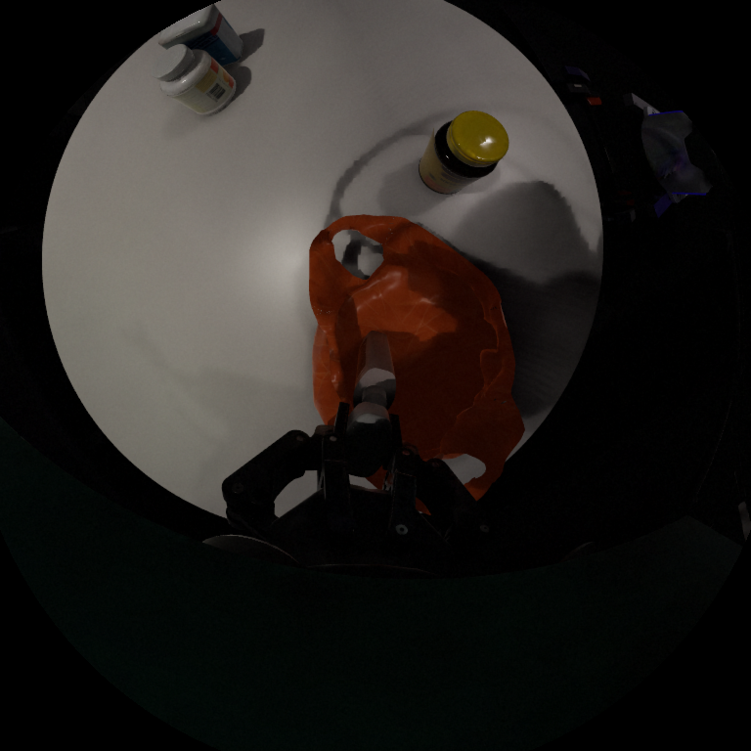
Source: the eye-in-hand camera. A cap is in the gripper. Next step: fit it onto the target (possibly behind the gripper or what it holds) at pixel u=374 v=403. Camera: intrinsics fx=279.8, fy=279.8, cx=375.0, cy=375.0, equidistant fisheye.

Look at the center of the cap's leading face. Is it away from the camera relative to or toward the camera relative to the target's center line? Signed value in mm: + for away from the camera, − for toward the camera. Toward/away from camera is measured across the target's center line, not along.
11

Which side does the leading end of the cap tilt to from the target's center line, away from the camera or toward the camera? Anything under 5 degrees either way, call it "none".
away

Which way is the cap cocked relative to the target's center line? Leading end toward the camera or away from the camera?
away

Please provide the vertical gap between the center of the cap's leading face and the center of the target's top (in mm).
21 mm

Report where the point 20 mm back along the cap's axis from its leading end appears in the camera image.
(366, 447)

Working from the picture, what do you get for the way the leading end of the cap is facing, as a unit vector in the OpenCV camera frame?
[-0.07, -0.25, 0.96]

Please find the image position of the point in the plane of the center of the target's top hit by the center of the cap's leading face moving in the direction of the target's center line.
(365, 415)

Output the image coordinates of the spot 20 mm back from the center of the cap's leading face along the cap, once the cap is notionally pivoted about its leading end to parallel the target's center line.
(364, 452)

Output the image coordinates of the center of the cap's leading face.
(365, 433)

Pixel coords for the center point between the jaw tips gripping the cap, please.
(366, 419)

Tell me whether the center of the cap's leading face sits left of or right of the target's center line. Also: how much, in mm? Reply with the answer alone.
left, 6 mm

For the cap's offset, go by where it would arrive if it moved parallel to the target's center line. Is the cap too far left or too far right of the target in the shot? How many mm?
Left, 6 mm
